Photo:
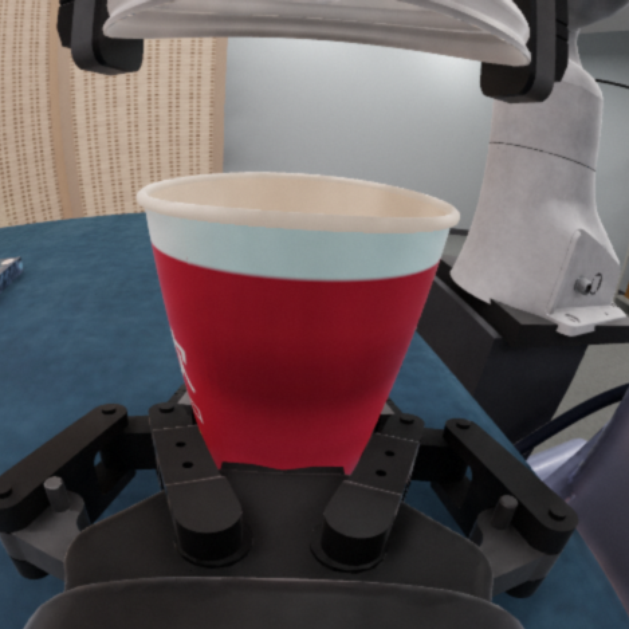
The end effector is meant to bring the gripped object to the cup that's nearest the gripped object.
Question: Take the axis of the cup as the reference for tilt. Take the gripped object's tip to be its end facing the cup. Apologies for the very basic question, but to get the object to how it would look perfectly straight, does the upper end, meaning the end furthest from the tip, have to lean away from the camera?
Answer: Yes
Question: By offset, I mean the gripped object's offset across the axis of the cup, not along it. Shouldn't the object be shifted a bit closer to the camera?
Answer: No
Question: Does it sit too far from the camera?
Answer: No.
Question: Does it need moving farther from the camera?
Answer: Yes.
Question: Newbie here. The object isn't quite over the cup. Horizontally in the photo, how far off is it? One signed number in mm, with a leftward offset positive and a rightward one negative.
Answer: -2.1 mm
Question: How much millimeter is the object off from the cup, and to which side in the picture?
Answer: 2.1 mm to the right
